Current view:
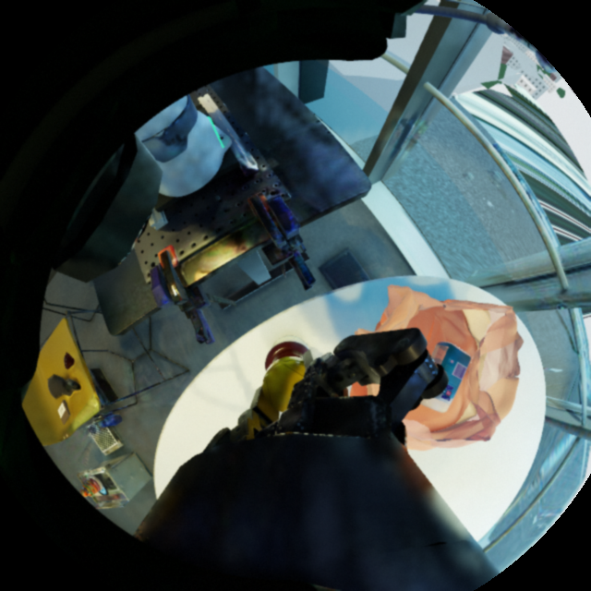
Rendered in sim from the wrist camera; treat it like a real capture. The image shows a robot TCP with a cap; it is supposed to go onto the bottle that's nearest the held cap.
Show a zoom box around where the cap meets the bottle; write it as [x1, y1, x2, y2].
[230, 340, 330, 440]
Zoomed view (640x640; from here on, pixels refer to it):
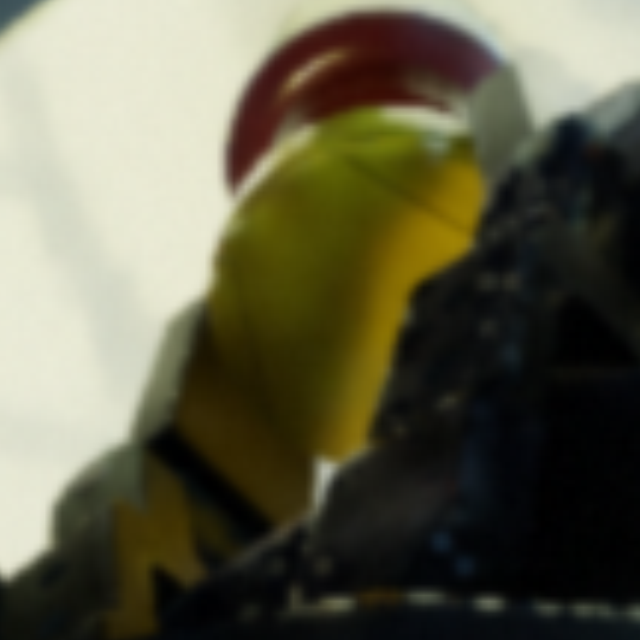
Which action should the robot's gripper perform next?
Swing the cap's rear end 6° up in the image, pivoting on its leading end. Then push it straight on.
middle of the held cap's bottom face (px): (390, 267)
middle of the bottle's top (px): (386, 207)
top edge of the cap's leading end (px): (391, 106)
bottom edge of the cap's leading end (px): (390, 417)
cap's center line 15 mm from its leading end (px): (395, 317)
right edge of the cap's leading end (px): (560, 263)
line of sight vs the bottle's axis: 13°
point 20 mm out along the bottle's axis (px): (386, 244)
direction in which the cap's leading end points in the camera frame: [-0.05, -0.01, 1.00]
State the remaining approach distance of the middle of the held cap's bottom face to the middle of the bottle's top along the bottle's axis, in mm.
Unclear from nearly end-on: about 20 to 42 mm. A side view would settle it.
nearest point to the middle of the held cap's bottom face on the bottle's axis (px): (387, 265)
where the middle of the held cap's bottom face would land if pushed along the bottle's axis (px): (389, 209)
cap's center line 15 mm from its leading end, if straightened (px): (391, 304)
